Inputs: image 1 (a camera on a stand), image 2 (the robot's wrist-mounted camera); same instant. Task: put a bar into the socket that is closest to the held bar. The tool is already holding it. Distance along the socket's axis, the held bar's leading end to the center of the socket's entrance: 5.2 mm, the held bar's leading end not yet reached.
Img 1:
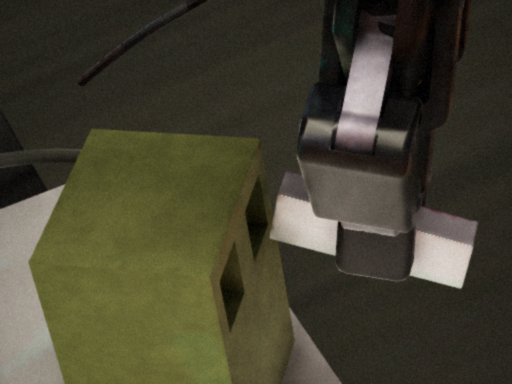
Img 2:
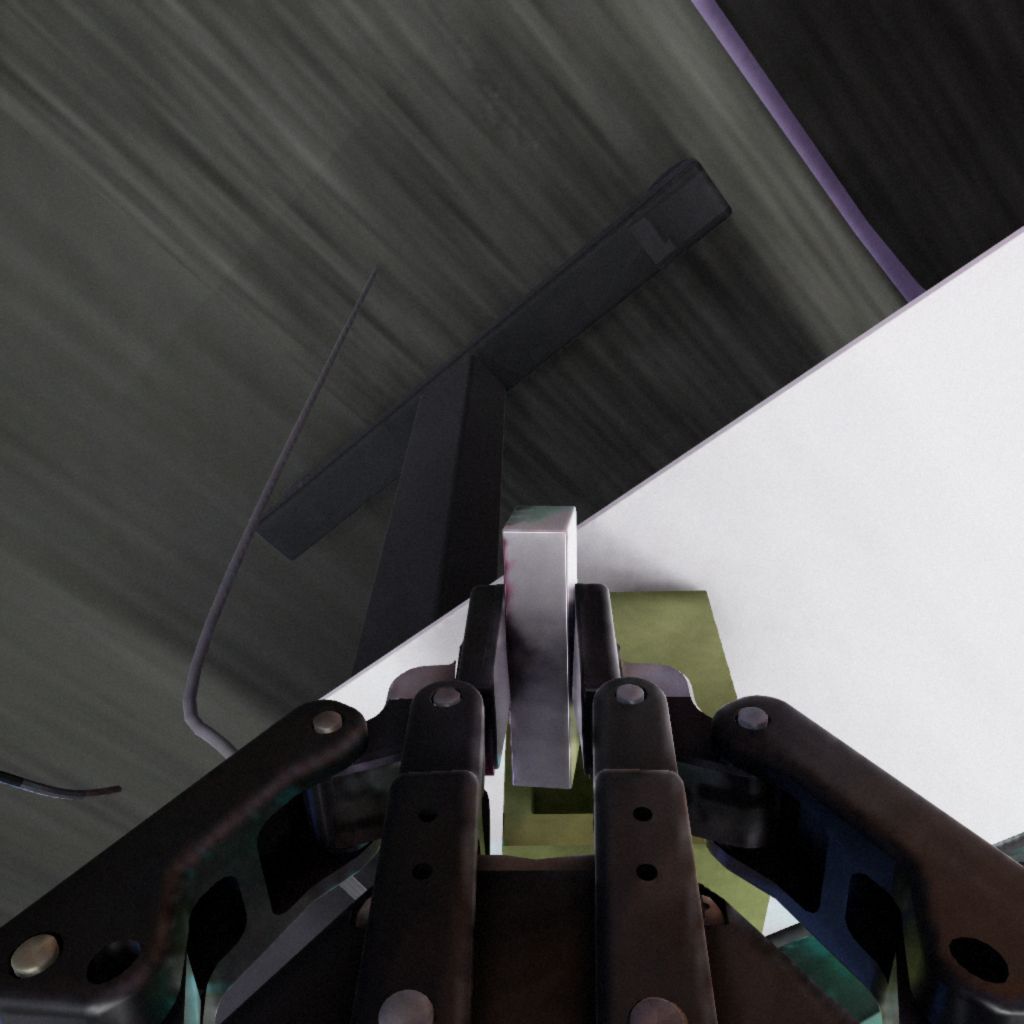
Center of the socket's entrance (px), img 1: (256, 218)
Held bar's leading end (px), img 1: (276, 204)
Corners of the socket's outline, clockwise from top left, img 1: (258, 173), (267, 224), (254, 263), (244, 211)
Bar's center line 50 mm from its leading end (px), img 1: (442, 247)
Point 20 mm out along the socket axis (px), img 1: (322, 222)
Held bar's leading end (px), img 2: (547, 766)
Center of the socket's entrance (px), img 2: (567, 775)
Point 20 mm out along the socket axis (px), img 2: (567, 713)
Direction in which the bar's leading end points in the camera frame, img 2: [0.04, 0.95, 0.30]
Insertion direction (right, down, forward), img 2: [0.04, 0.84, 0.54]
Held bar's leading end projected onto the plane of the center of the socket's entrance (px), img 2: (547, 781)
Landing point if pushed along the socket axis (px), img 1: (259, 203)
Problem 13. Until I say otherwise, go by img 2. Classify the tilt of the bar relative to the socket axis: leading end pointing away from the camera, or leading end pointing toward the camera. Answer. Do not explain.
Toward
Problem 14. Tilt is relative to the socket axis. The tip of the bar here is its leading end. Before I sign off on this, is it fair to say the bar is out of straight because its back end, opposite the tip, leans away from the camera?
Yes
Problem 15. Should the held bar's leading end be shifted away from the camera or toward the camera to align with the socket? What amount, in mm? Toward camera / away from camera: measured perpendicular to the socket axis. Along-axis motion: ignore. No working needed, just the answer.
Away, 1.8 mm
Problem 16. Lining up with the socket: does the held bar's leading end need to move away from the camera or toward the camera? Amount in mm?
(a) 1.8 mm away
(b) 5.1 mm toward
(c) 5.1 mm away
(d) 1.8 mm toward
a
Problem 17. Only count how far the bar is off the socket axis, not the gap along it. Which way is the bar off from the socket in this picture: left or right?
left
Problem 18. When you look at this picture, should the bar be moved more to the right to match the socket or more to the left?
right
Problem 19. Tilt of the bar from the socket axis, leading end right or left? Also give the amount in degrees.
Right, 1 degree
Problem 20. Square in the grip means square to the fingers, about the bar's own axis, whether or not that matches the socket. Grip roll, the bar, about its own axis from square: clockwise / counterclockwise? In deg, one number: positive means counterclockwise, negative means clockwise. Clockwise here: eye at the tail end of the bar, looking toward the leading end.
-8
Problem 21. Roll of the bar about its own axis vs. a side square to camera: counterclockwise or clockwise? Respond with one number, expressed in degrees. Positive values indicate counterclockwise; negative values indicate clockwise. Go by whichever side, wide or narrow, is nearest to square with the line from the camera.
-9
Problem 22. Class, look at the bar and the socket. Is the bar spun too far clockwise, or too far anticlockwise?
clockwise
